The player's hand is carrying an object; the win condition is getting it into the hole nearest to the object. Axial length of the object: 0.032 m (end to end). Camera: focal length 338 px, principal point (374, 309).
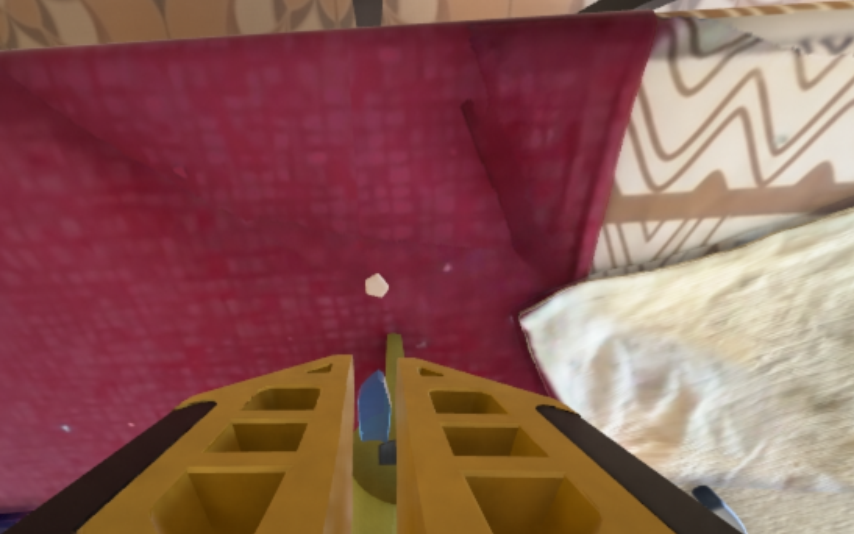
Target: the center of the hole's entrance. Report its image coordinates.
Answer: (402, 451)

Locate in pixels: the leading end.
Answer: (374, 437)

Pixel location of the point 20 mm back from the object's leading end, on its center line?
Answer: (375, 402)

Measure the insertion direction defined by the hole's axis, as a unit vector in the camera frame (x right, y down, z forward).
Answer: [0.00, 0.89, 0.46]

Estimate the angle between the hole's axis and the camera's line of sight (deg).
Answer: 40

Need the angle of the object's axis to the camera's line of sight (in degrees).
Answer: 24

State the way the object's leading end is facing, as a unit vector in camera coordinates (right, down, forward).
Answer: [-0.01, 0.70, 0.71]

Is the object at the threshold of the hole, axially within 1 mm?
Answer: No

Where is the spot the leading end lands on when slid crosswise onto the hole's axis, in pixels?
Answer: (403, 438)

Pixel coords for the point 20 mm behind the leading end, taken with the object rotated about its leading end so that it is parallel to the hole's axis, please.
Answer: (374, 383)

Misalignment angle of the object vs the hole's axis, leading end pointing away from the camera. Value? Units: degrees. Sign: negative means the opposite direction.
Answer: +18
